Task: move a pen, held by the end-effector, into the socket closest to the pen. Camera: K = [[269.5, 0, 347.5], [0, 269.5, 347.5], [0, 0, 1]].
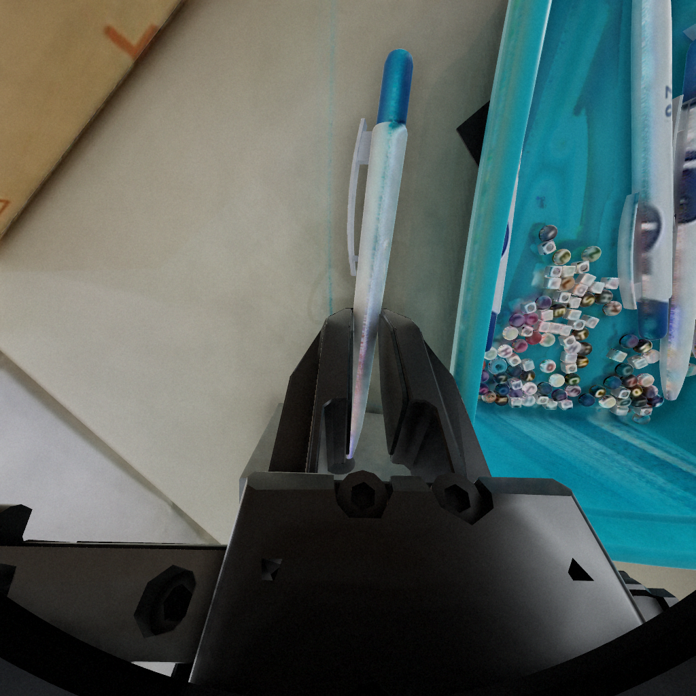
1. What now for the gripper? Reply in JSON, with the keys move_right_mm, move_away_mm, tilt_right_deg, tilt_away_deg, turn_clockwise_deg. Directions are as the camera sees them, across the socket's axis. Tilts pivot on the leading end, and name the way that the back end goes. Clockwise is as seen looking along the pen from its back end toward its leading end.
{"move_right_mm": -4.1, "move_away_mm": -3.8, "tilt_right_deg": 1, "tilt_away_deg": 0, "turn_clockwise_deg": 0}
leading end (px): [348, 457]
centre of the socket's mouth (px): [338, 461]
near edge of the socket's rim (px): [336, 474]
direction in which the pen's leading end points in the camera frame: [-0.10, 0.95, 0.30]
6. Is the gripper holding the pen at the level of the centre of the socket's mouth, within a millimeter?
yes
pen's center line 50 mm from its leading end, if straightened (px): [363, 353]
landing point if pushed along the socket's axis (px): [348, 457]
